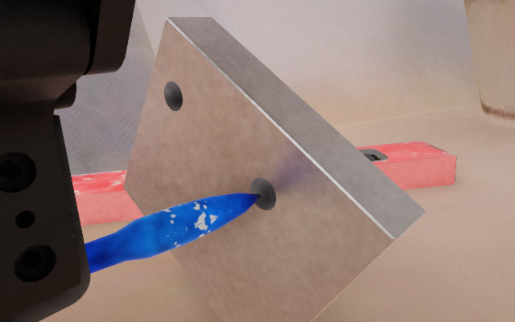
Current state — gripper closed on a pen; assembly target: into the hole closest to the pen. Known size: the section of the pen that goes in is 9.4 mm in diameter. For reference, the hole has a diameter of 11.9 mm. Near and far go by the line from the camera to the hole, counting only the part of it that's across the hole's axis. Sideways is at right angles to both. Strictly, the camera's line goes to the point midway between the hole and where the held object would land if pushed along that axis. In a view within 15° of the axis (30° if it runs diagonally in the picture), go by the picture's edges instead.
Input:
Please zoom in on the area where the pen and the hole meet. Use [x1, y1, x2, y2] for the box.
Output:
[190, 160, 300, 270]
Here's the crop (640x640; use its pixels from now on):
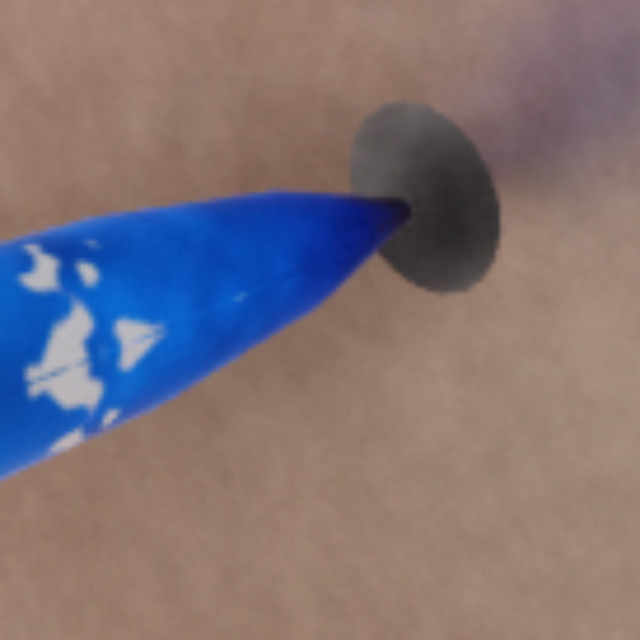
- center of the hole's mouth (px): (423, 198)
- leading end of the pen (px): (403, 209)
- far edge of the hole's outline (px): (362, 227)
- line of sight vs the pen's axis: 45 degrees
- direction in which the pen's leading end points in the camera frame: [0.67, -0.18, 0.72]
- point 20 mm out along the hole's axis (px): (177, 316)
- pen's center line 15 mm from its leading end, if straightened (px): (219, 298)
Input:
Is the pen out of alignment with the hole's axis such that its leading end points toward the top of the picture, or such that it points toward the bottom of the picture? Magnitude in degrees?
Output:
4 degrees down
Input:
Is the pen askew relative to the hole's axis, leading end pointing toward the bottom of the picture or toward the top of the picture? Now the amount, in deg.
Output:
4 degrees down
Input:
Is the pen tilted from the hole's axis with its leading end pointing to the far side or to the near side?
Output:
far side
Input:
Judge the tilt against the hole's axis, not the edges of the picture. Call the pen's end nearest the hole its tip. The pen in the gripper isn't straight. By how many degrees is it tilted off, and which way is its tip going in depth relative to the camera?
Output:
3°, tip away from the camera
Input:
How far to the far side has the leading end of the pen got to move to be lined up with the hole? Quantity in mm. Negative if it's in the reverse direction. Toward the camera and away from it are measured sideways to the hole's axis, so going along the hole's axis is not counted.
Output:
0.2
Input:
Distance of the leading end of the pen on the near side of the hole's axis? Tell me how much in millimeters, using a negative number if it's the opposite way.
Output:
0.2
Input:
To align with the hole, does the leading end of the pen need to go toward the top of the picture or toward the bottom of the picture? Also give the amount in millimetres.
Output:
0.1 mm up
